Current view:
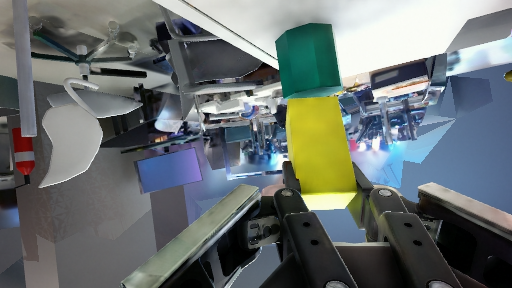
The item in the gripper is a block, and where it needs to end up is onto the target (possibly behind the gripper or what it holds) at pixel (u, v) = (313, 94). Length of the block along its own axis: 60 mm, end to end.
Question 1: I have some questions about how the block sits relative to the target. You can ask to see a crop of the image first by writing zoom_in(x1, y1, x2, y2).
zoom_in(210, 50, 410, 250)
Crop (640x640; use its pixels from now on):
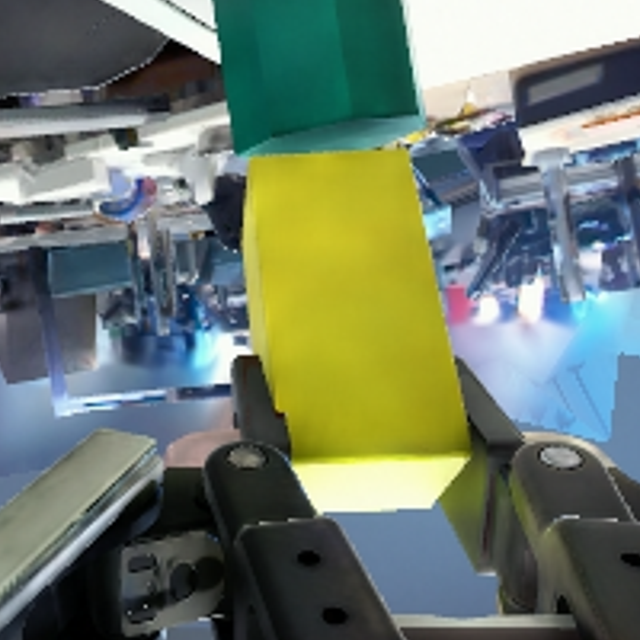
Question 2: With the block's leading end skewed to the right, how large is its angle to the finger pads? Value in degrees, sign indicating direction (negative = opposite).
-2
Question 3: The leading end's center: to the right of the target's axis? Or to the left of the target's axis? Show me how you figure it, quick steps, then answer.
Leading end at x=318, y=196, target at x=331, y=143
Gap along the axis ≈ 11.2 mm
Pushed straight on, it lands at x=310, y=141
Its miss has a component of 20.8 px to the left
Scale that way ≈ 5.04 px/mm
Offset = 20.8 / 5.04 = 4.1 mm
Answer: Left
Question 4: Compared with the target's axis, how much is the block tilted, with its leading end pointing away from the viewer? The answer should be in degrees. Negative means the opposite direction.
27
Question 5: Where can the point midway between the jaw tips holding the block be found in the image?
x=340, y=405
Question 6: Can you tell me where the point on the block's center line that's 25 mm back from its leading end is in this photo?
x=335, y=306
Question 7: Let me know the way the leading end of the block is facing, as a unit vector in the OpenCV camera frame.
[-0.03, -0.88, 0.48]
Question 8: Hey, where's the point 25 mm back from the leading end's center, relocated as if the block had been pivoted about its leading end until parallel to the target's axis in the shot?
x=337, y=320
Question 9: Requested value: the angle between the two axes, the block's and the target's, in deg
27
